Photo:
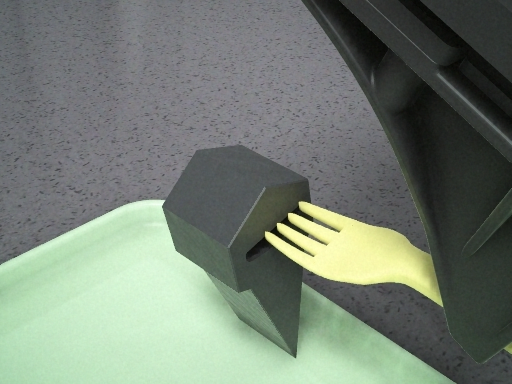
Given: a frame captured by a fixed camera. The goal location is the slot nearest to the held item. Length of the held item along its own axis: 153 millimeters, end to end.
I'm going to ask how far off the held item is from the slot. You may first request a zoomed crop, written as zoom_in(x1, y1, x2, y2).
zoom_in(190, 84, 490, 384)
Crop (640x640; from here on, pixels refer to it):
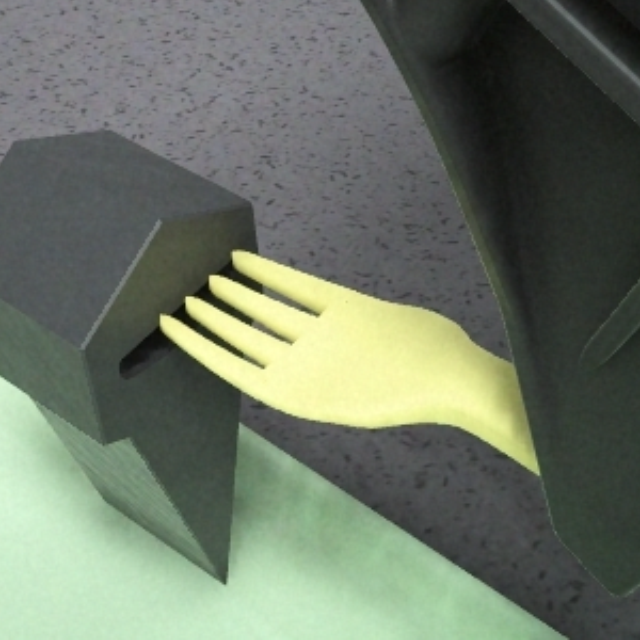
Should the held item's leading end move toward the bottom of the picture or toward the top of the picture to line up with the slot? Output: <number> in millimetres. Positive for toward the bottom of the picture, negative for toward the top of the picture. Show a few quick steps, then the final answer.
Leading end at [198, 289], slot at [180, 324]
Gap along the axis ≈ 0.7 mm
Pushed straight in, it lands at [195, 288]
Its miss has a component of 39.2 px toward the top of the picture
Scale that way ≈ 6.04 px/mm
Offset = 39.2 / 6.04 = 6.5 mm
=> +6.5
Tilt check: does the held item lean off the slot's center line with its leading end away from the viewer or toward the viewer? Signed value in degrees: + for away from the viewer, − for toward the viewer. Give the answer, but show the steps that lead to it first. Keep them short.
Leading end at [198, 289]
50 mm back along its center line: [449, 431]
If it were straight, that would be at [448, 431]
The difference has a component of 1.0 px away from the viewer
At about 2.63 px/mm, that's 1.0 / 2.63 = 0.4 mm
Its back end leans asin(0.4 / 50) = 0° that way
=> 0
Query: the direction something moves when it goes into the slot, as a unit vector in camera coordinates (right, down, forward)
[-0.72, -0.40, 0.57]
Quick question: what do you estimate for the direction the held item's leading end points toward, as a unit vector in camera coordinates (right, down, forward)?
[-0.72, -0.40, 0.57]
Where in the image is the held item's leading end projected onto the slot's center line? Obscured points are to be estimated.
[183, 326]
